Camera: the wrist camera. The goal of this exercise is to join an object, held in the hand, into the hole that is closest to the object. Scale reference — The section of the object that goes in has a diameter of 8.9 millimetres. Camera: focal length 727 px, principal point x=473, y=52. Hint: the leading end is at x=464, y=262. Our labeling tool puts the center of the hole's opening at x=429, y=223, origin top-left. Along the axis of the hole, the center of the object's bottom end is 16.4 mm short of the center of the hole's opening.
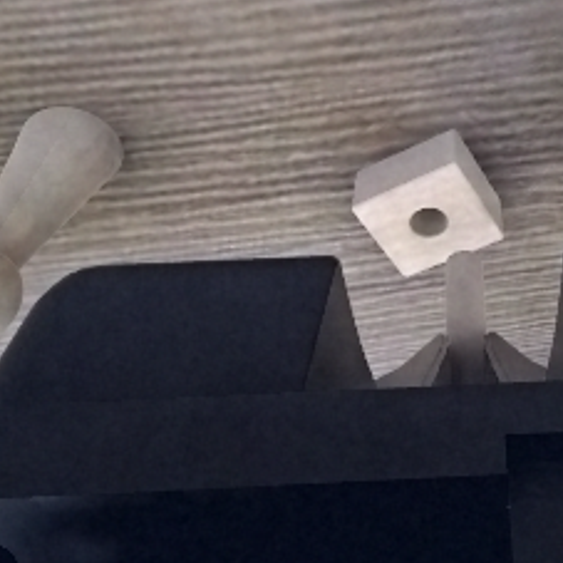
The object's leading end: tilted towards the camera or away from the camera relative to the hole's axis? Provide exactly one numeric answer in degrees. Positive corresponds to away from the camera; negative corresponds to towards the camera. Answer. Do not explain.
-1
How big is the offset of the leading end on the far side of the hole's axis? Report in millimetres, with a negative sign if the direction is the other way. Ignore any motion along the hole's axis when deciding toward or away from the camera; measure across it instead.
-3
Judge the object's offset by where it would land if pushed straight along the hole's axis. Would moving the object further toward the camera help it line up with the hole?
No
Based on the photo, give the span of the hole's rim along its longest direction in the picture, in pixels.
38 px
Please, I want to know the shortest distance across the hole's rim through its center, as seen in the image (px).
28 px
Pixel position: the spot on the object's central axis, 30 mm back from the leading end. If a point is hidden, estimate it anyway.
x=466, y=375
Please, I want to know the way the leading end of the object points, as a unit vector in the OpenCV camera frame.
[-0.03, -0.51, 0.86]
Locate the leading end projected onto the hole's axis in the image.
x=428, y=271
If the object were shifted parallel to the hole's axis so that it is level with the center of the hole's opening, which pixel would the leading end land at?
x=461, y=215
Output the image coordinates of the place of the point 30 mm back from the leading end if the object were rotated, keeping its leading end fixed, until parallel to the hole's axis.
x=469, y=373
